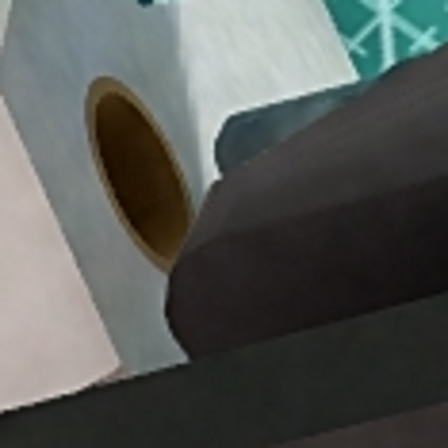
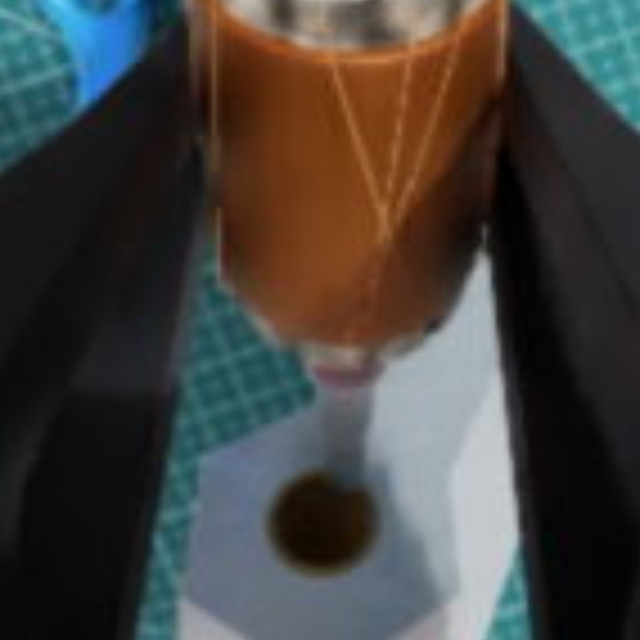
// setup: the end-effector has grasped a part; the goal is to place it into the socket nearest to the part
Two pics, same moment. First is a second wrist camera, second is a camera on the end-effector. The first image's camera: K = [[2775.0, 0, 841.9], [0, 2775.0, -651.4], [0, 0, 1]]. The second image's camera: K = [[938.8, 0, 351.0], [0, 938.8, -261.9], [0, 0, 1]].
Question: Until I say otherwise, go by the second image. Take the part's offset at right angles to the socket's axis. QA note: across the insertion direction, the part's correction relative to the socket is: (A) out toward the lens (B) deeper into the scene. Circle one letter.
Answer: A

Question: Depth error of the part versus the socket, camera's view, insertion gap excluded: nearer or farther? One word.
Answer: farther

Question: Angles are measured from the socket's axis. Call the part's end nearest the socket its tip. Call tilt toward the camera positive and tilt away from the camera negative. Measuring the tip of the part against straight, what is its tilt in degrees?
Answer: -21°

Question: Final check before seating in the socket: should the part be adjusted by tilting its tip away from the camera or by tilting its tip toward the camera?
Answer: It should be adjusted by tilting its tip 21° toward the camera.

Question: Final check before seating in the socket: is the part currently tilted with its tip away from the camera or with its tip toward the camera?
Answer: It is tilted with its tip 21° away from the camera.

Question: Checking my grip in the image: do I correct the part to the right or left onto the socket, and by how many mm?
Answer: Left, 3.4 mm

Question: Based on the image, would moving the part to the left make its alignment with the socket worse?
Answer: No

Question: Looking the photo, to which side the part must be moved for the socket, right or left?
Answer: Left
